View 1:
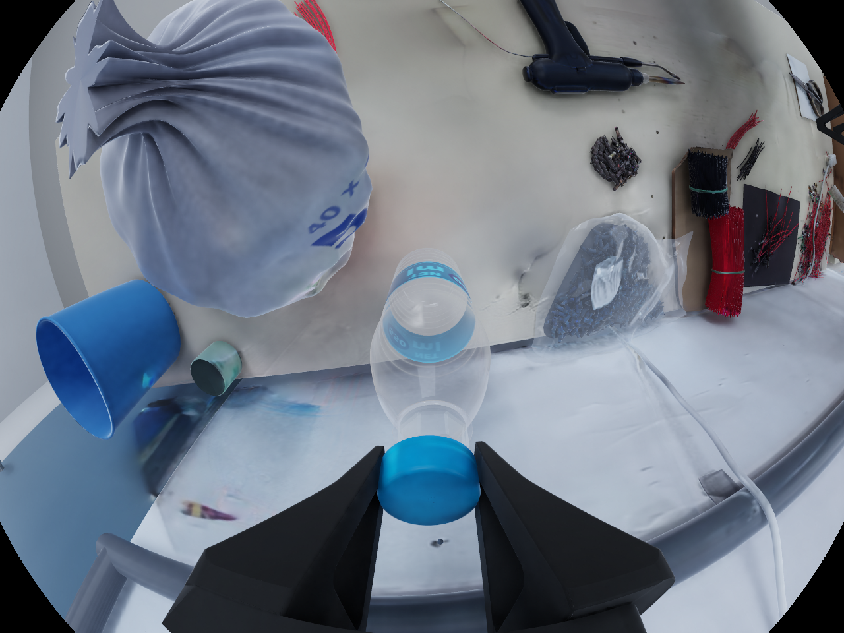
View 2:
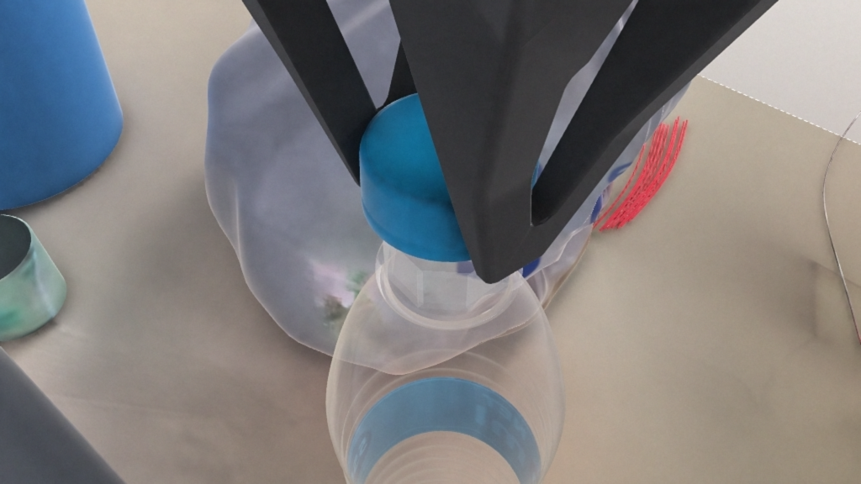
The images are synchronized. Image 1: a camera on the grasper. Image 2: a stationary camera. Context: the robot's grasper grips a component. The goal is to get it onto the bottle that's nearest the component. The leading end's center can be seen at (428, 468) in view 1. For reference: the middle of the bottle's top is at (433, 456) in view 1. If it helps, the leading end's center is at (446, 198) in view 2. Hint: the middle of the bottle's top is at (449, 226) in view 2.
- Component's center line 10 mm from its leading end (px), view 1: (428, 491)
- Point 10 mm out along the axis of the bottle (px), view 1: (434, 477)
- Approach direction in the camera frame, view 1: [0.00, -0.39, 0.92]
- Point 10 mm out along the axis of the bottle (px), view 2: (450, 191)
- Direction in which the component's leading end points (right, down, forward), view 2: [-0.02, 0.65, 0.76]
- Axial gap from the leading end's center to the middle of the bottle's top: 6.4 mm
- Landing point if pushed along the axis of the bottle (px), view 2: (446, 219)
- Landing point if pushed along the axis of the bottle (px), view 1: (428, 455)
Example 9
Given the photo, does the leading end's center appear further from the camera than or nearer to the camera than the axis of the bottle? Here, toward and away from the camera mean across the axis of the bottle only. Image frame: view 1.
Nearer
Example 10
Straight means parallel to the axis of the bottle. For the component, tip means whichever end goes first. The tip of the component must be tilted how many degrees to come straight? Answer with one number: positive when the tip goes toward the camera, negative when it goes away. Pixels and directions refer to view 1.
+2°
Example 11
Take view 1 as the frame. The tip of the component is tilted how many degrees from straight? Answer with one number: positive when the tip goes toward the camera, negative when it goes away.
-2°
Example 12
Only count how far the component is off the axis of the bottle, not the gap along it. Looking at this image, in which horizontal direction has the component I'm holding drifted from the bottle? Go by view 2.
To the left.
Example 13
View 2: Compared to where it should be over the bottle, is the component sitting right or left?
left
